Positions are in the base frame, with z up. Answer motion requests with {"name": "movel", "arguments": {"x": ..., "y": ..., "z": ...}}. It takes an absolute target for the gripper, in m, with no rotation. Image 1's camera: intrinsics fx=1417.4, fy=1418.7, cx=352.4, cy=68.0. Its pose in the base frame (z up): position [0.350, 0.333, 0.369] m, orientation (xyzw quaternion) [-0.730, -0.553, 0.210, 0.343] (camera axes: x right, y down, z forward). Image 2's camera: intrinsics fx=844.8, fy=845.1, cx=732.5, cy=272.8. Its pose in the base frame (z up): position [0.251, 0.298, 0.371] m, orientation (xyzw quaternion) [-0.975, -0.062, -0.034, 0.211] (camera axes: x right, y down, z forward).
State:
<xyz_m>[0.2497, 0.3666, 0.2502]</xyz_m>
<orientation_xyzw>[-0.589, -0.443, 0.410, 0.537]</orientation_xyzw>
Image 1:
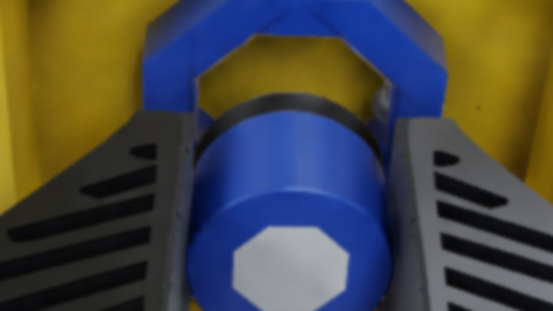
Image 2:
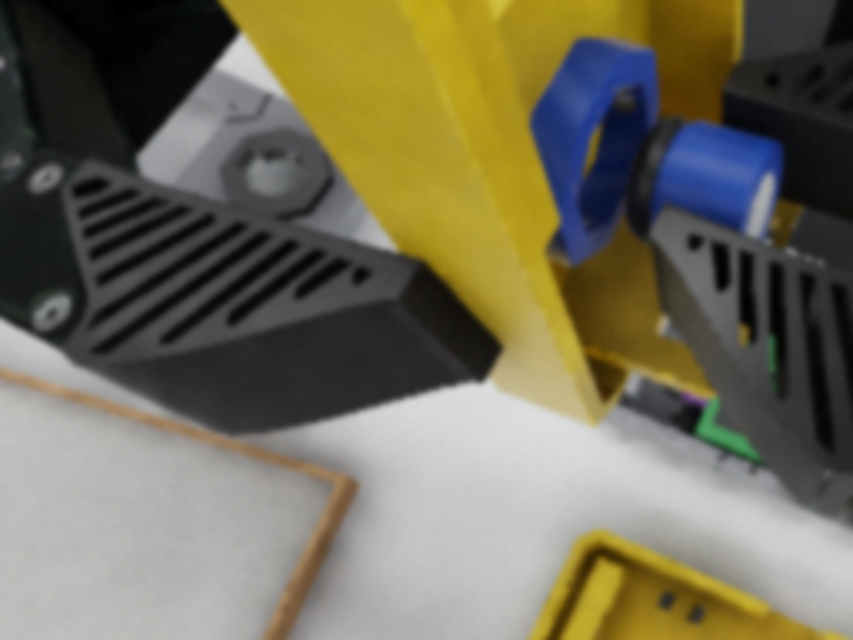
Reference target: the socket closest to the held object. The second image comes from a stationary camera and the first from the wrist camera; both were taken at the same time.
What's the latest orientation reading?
[-0.589, -0.443, 0.410, 0.537]
